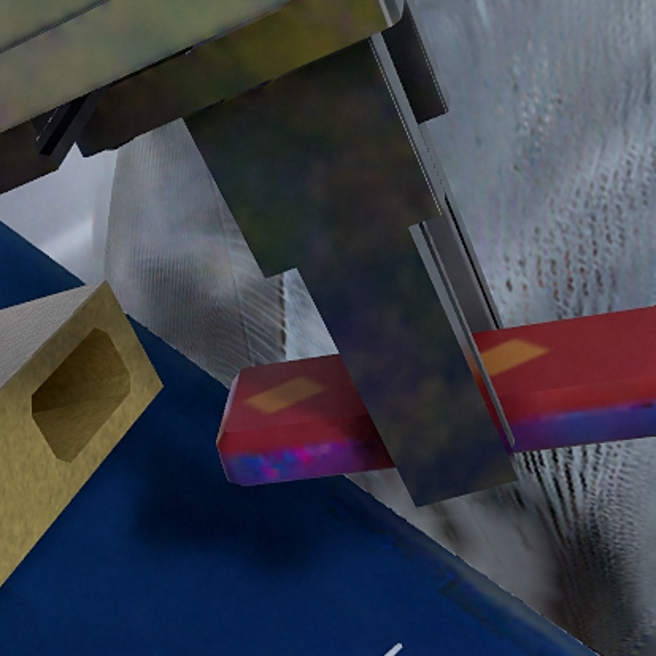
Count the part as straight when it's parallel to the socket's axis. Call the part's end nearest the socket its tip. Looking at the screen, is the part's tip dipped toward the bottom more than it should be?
No
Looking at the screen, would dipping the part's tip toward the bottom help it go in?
Yes
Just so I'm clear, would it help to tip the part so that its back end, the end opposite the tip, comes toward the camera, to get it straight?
Yes
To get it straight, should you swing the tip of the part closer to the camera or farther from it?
farther
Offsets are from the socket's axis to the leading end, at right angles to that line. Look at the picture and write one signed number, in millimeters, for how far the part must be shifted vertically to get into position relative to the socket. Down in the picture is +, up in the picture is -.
-10.3 mm
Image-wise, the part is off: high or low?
Low
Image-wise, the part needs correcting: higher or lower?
Higher
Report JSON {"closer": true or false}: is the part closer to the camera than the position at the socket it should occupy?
{"closer": false}
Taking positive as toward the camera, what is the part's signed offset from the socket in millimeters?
-3.6 mm
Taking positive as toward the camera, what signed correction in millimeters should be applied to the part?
+3.6 mm
